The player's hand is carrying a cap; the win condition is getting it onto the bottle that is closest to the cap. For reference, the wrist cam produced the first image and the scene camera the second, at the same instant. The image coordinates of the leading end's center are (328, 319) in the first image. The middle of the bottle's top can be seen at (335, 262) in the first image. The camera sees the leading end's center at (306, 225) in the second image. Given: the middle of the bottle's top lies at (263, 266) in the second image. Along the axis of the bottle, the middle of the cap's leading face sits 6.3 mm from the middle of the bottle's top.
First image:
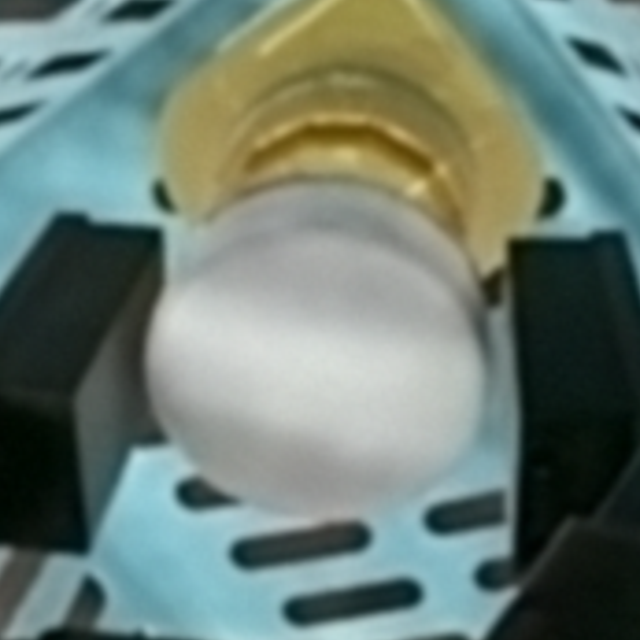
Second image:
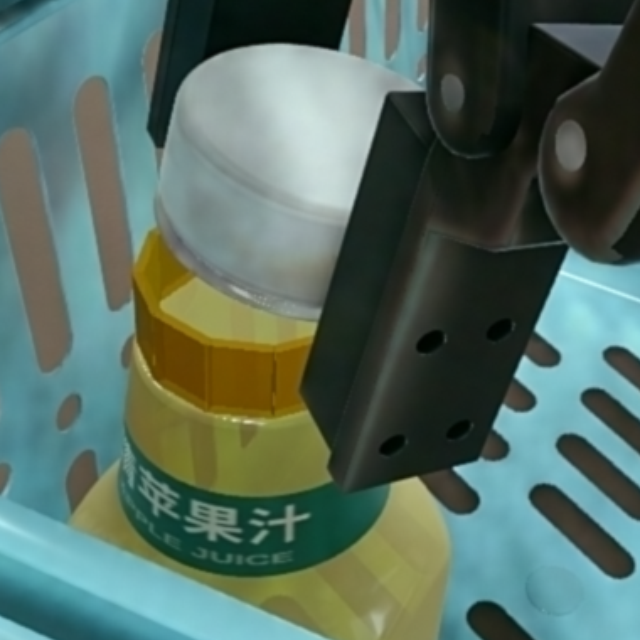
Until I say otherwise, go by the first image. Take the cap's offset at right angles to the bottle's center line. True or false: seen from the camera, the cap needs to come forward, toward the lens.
True
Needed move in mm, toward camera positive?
6 mm
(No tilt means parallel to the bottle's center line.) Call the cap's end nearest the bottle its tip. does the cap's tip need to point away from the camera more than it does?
yes
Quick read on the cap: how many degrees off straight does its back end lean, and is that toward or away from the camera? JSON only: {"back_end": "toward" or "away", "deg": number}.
{"back_end": "away", "deg": 9.4}
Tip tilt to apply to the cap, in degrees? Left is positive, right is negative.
+1.7°
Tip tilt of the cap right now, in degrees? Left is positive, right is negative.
-1.7°
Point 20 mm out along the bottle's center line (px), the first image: (329, 308)
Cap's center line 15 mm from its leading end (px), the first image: (315, 378)
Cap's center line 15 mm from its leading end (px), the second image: (331, 135)
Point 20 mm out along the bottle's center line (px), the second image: (266, 146)
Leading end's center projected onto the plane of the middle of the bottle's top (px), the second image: (304, 260)
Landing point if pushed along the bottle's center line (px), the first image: (330, 304)
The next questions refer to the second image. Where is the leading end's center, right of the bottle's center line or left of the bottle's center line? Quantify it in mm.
Right, 5 mm
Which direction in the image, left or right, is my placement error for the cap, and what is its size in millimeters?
Right, 5 mm
